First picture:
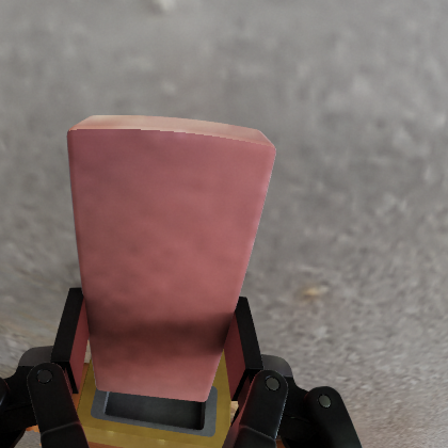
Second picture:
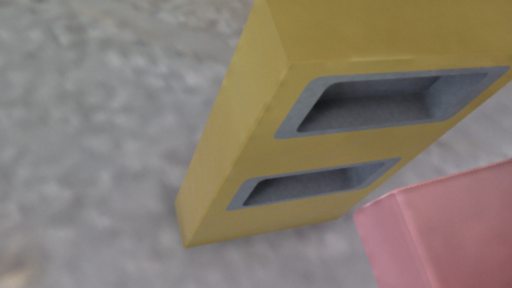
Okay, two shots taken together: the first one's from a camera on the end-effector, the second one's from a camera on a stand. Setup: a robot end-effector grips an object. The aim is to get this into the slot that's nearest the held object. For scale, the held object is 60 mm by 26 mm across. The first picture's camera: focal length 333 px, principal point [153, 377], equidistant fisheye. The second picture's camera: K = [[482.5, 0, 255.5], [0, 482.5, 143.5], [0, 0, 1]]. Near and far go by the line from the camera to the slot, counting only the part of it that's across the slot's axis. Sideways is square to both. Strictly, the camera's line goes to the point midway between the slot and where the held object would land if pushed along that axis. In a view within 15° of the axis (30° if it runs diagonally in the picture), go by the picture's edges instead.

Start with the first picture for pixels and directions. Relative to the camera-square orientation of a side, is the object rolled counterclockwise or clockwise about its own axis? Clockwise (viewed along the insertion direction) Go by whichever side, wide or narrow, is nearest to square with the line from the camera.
clockwise
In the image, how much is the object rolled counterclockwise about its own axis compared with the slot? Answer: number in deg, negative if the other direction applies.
1.3
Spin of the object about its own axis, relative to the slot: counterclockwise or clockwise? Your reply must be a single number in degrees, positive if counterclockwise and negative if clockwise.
1.3
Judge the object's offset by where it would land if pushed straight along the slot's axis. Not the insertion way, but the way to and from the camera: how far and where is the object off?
2.2 mm too close to the camera
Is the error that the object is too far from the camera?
No
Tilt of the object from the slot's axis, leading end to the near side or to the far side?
near side
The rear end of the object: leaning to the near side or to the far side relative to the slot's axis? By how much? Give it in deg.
5.9 degrees to the far side
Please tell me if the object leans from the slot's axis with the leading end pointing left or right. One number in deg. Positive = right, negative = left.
4.6
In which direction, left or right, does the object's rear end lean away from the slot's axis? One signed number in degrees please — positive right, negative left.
-4.6
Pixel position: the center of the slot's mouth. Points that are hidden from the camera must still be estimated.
[156, 401]
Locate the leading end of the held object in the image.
[153, 379]
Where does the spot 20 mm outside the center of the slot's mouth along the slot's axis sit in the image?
[160, 386]
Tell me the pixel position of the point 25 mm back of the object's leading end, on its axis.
[155, 348]
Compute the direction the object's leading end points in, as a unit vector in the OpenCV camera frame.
[-0.05, 0.59, 0.80]
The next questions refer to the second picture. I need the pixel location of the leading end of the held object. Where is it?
[445, 180]
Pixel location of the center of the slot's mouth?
[392, 102]
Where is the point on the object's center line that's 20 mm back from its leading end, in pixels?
[472, 241]
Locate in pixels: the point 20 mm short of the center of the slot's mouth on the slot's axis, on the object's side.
[416, 154]
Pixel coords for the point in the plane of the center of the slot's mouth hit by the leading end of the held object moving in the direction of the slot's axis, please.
[407, 98]
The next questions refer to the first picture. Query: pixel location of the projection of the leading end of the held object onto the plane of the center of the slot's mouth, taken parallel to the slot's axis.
[148, 402]
